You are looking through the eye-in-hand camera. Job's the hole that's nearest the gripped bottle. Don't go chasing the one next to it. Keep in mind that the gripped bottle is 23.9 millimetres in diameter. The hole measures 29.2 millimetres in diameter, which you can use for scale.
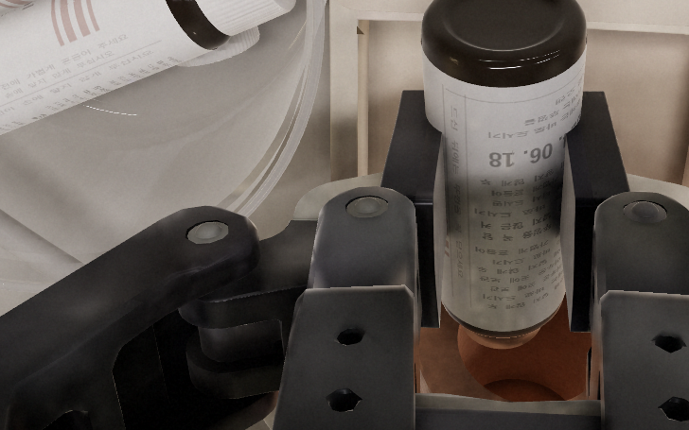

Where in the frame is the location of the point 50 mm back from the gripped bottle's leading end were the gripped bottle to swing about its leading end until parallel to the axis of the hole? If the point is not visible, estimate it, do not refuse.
(521, 118)

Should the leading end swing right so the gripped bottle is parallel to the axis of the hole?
no

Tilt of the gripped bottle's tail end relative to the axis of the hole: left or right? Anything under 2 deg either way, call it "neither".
left

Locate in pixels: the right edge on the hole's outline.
(606, 351)

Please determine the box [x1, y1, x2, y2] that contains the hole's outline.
[457, 283, 606, 405]

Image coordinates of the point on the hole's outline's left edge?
(458, 330)

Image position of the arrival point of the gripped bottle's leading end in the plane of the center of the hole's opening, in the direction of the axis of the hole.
(498, 338)

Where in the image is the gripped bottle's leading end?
(501, 314)

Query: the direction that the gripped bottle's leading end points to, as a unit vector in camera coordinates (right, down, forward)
[0.06, 0.72, 0.69]

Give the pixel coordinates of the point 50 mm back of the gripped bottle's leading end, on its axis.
(503, 119)

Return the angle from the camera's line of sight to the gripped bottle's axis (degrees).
37 deg

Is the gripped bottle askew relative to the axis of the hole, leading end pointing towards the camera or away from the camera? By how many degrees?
away, 1 deg

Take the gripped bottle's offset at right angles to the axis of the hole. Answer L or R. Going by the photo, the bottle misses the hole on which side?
L

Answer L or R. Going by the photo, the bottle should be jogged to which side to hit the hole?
R

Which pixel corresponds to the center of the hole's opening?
(531, 340)
